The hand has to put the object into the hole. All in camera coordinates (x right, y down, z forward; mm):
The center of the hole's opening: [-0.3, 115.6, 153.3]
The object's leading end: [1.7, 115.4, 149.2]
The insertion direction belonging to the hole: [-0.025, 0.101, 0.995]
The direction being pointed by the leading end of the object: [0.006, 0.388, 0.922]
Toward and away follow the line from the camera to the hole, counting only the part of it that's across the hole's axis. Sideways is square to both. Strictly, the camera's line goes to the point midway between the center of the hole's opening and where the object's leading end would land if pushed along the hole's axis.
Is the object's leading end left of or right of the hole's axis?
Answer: right
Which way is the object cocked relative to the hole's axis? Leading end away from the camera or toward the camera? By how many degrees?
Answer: 17° away
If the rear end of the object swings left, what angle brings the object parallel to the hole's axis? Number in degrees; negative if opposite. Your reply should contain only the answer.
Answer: -1
